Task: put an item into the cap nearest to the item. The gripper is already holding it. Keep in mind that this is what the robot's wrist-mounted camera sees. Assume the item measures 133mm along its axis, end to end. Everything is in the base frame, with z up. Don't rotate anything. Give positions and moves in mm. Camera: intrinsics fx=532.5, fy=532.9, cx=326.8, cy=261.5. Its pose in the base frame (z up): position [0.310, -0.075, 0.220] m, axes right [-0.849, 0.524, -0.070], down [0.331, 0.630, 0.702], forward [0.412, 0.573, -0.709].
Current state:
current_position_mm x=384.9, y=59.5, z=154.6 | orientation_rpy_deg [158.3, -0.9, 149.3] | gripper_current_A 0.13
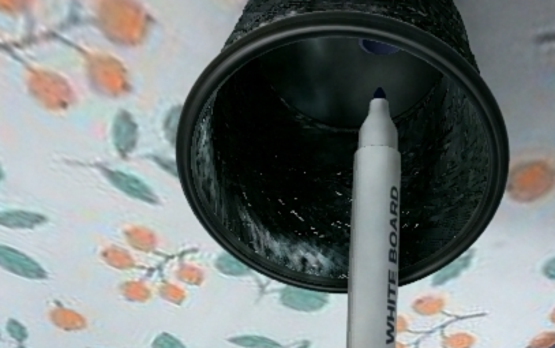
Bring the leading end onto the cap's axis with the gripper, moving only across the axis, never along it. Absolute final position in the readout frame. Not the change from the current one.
x=383.7, y=57.5, z=156.1

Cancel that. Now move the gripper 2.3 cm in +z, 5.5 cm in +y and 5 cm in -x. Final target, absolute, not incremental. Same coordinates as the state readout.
x=334.9, y=114.5, z=177.6
